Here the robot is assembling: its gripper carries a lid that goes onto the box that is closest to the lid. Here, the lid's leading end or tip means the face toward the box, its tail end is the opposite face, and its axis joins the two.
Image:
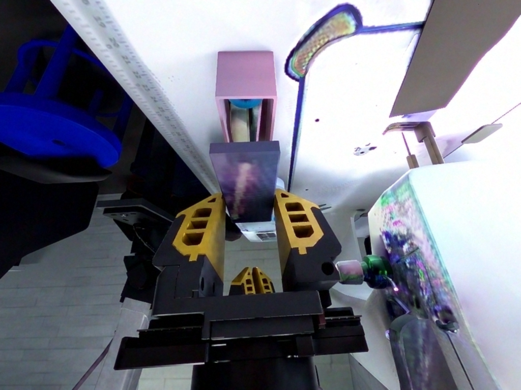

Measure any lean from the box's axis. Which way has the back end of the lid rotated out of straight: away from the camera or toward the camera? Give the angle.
Toward the camera, 7°
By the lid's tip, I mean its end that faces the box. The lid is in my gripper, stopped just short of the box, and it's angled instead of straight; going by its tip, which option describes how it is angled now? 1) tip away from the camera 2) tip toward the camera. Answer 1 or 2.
1
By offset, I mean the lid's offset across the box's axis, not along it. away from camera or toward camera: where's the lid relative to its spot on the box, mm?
away from camera, 10.3 mm
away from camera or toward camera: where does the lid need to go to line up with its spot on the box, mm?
toward camera, 10.3 mm
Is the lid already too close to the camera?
No
